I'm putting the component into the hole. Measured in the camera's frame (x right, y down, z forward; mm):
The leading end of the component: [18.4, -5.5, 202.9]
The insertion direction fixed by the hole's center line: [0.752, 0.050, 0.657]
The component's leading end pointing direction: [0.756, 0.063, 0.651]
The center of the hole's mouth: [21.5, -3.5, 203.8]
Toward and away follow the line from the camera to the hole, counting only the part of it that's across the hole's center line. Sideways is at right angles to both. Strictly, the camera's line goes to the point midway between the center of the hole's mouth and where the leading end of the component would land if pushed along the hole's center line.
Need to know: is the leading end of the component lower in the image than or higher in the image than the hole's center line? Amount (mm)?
1.8 mm higher
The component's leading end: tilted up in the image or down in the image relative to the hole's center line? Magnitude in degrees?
1° down
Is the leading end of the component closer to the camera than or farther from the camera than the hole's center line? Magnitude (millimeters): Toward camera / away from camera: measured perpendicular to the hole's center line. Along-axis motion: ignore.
1.5 mm farther
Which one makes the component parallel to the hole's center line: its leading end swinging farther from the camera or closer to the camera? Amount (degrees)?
1° farther
